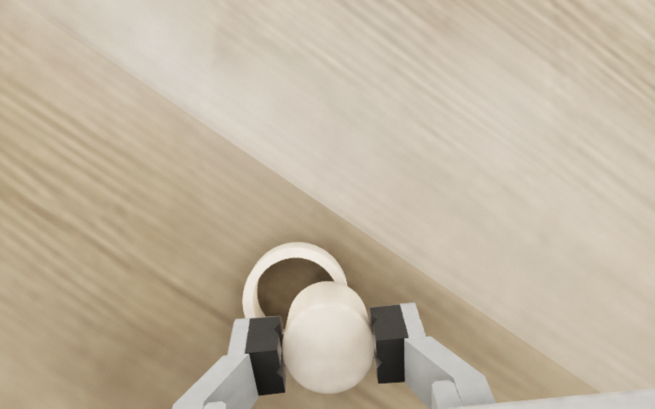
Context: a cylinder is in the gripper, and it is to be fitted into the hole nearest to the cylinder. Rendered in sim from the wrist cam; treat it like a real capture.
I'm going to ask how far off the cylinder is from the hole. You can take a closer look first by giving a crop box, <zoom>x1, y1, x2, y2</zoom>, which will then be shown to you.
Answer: <zoom>230, 139, 500, 409</zoom>
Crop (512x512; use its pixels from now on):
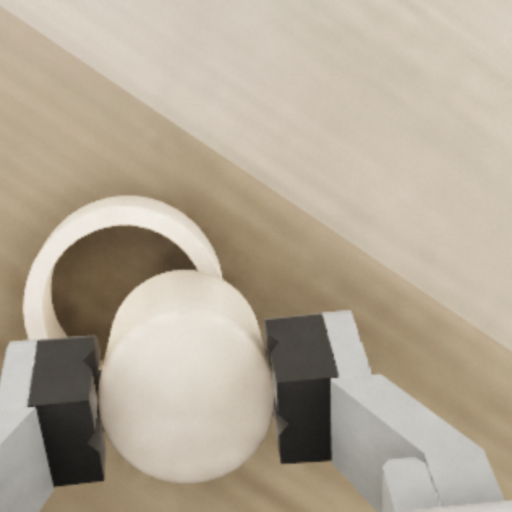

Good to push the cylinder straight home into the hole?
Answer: No. Shift the cylinder 12.4 mm left and 5.1 mm closer to the camera. Then guide it straight in.
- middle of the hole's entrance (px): (124, 307)
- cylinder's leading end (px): (185, 342)
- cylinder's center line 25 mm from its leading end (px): (186, 390)
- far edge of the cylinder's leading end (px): (179, 414)
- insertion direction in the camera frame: [-0.01, -0.08, 1.00]
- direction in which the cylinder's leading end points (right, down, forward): [-0.01, -0.08, 1.00]
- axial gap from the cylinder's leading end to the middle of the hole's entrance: 3.0 mm
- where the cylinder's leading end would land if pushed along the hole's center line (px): (185, 337)
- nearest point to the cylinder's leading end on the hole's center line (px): (123, 312)
